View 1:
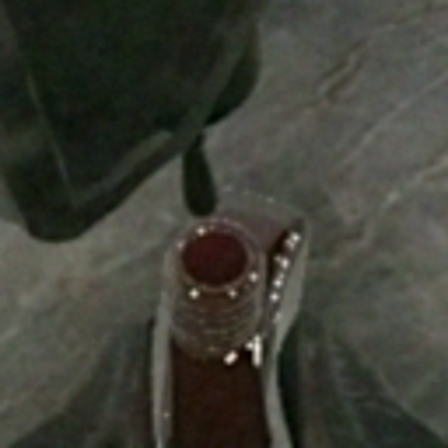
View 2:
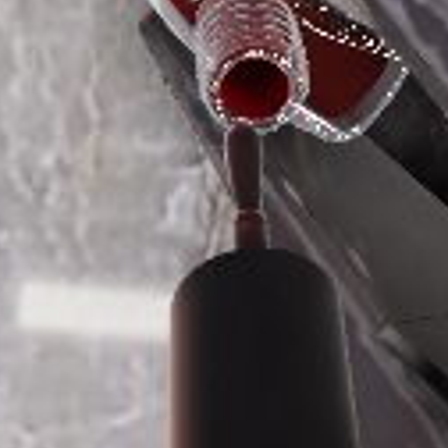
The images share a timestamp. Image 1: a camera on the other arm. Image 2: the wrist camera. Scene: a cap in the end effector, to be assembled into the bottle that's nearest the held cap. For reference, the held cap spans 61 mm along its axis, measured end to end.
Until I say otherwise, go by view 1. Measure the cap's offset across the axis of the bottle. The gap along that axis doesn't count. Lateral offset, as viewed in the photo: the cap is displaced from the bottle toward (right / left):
Left
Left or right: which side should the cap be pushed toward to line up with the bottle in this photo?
right
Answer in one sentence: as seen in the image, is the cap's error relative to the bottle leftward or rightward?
Its error is leftward.
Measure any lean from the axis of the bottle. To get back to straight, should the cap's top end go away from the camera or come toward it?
Away
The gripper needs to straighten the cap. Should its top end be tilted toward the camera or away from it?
away
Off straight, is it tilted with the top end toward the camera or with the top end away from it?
Top toward
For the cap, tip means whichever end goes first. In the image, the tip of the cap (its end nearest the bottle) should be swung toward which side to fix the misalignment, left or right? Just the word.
left
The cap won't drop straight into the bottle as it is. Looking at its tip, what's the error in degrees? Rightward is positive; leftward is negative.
+4°
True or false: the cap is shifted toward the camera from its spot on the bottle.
False
